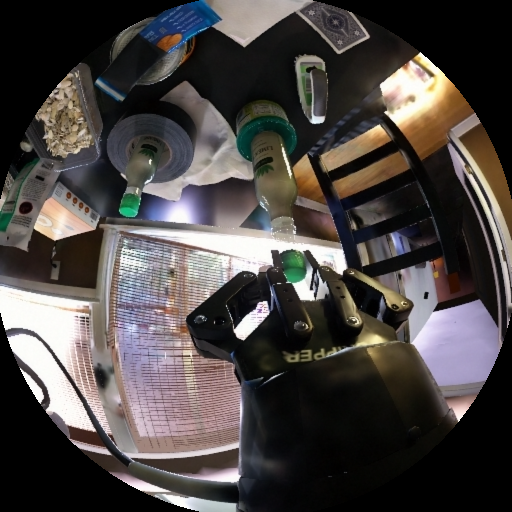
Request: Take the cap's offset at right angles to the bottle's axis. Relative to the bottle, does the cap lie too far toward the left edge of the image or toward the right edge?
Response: It lies too far toward the right edge.

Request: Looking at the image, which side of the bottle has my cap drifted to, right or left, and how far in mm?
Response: Right, 2.8 mm

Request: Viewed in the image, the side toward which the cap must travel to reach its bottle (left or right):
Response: Left

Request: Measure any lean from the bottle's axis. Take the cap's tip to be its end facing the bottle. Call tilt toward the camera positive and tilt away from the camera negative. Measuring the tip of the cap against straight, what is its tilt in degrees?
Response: -24°

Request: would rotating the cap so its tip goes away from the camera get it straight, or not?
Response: no
